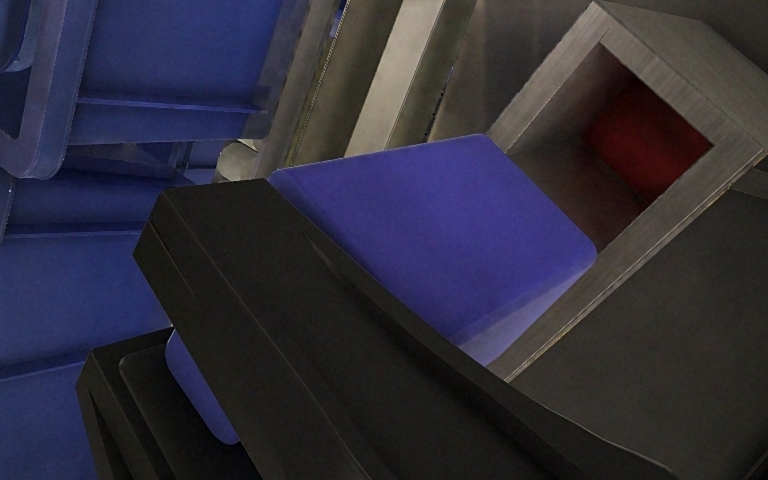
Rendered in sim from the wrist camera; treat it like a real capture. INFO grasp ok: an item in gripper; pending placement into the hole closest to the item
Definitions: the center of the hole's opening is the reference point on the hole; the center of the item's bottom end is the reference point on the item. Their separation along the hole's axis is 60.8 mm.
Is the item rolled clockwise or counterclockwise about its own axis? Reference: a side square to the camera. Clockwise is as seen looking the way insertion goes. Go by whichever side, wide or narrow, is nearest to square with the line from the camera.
Counterclockwise
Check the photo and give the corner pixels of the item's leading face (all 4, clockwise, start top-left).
[478, 126], [605, 253], [491, 364], [388, 246]
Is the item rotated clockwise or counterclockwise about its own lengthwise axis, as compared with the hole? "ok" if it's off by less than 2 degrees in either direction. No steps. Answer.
ok
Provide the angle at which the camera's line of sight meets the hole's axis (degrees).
19 degrees
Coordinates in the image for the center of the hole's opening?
[598, 151]
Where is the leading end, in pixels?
[485, 249]
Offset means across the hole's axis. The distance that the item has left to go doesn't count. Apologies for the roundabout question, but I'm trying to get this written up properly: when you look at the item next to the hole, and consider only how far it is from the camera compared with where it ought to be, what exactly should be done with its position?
Move it closer to the camera
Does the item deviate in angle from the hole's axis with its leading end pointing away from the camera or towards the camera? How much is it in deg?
Towards, 3 degrees
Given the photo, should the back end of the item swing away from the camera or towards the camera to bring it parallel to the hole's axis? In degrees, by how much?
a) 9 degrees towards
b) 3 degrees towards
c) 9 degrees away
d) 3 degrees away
b
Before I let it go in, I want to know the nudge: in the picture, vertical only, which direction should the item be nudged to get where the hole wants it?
Up
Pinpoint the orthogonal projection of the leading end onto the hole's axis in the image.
[515, 178]
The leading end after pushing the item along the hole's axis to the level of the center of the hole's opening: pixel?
[571, 208]
